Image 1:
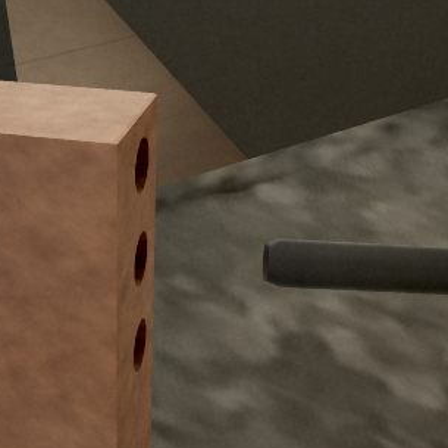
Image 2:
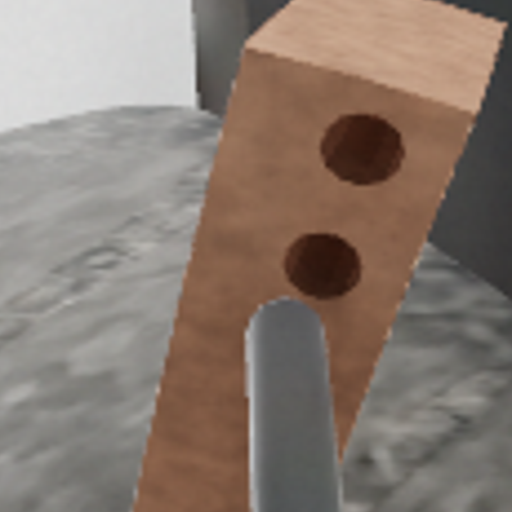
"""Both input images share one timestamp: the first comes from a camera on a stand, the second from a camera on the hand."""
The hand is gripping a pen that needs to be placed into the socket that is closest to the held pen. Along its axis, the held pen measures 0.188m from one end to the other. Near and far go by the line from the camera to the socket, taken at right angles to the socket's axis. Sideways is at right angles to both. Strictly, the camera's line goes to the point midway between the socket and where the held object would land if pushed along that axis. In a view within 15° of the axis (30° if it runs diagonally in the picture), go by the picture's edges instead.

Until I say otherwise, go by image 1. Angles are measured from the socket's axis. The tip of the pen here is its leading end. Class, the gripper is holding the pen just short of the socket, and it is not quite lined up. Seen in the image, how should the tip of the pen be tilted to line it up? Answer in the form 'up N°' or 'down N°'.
up 3.8°
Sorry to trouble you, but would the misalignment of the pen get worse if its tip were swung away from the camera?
No
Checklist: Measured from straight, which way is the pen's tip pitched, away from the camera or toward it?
The tip is pitched 14.2° toward the camera.
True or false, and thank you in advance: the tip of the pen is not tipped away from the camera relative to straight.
True
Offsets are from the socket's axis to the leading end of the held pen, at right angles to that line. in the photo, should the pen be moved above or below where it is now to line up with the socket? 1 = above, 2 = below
2
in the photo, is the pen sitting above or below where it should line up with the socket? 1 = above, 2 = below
1
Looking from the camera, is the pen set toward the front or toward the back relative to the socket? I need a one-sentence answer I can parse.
It is set toward the front.
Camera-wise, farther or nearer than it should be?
Nearer
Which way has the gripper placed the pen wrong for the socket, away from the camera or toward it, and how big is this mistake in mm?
Toward the camera, 1.8 mm.
